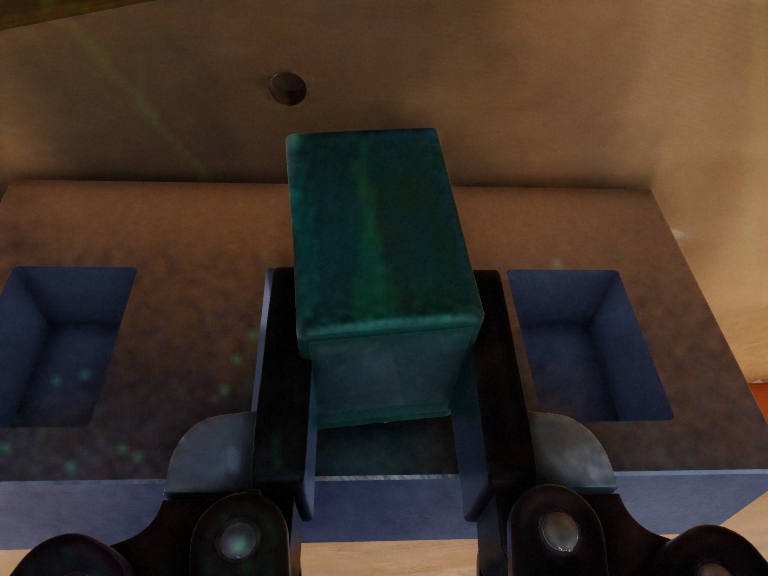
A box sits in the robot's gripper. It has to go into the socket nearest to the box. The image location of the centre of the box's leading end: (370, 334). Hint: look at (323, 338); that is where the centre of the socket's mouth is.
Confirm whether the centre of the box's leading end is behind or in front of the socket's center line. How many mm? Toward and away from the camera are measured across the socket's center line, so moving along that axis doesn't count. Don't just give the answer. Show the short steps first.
Leading end at (370, 334), socket at (323, 338)
Gap along the axis ≈ 5.5 mm
Pushed straight in, it lands at (369, 349)
Its miss has a component of 11.1 px toward the viewer
Scale that way ≈ 3.71 px/mm
Offset = 11.1 / 3.71 = 3.0 mm
=> 3.0 mm in front

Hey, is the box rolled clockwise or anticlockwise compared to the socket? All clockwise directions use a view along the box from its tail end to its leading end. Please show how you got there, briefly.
Across its leading end, its midline runs from (305, 340) to (433, 329)
Matched to the socket, that would run from (305, 335) to (434, 334)
So it's rolled about 5° anticlockwise
=> anticlockwise

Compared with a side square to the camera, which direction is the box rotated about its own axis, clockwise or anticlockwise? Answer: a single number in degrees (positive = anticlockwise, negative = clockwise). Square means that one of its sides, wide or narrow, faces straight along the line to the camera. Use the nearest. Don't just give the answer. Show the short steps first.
Across its leading end, its midline runs from (305, 340) to (433, 329)
Square to the camera, that would run from (305, 332) to (434, 337)
So it's rolled about 9° anticlockwise
=> 9

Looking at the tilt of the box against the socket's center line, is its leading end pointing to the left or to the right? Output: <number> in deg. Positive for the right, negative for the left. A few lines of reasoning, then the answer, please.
Leading end at (370, 334)
30 mm back along its center line: (373, 246)
If it were straight, that would be at (376, 234)
The difference has a component of 2.7 px to the left
At about 5.75 px/mm, that's 2.7 / 5.75 = 0.5 mm
Its tail end leans asin(0.5 / 30) = 1° that way, so its leading end points to the right
=> 1

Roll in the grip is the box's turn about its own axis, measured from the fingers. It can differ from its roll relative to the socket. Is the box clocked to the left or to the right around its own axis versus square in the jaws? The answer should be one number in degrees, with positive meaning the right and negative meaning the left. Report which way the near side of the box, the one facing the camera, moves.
5

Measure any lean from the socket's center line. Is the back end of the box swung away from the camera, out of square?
No

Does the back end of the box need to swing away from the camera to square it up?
Yes
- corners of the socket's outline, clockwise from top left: (266, 267), (384, 268), (392, 423), (248, 425)
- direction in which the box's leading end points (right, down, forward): [-0.04, 0.57, 0.82]
